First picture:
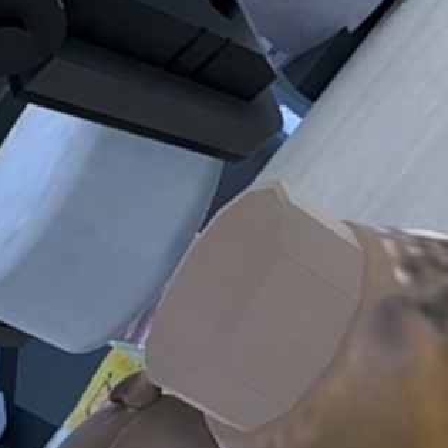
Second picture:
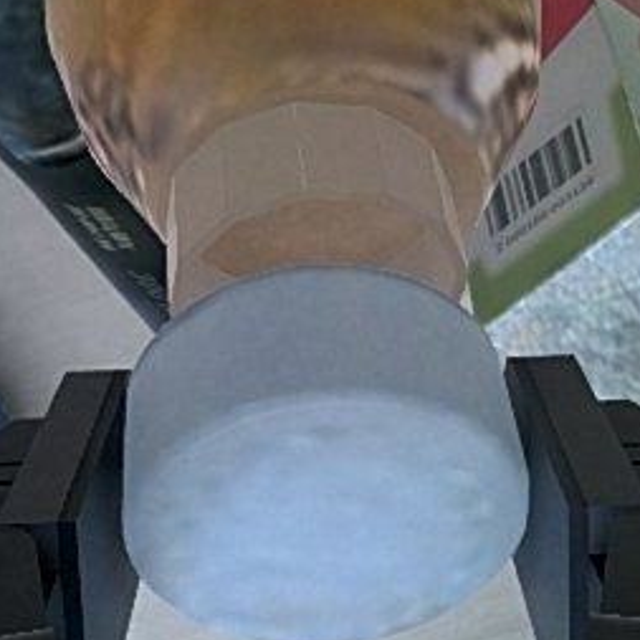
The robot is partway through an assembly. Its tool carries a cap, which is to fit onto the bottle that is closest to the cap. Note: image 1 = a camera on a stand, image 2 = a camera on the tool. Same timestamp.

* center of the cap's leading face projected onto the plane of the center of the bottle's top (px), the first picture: [220, 271]
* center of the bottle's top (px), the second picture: [319, 294]
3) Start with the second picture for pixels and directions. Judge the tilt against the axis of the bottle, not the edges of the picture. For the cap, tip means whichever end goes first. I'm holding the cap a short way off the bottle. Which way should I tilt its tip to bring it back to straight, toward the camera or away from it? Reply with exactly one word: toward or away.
toward
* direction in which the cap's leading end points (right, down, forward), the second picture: [-0.06, -0.59, 0.81]
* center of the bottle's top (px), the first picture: [212, 278]
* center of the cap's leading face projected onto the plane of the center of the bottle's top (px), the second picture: [303, 296]
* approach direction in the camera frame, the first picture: [0.76, 0.53, 0.37]
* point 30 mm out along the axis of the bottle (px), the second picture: [348, 536]
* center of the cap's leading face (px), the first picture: [140, 220]
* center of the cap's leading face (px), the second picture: [314, 398]
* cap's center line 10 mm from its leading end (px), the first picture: [76, 184]
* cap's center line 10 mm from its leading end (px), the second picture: [322, 476]
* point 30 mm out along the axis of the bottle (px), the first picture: [29, 163]
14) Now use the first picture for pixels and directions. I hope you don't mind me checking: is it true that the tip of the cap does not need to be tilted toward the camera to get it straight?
No
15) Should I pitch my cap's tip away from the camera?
No.
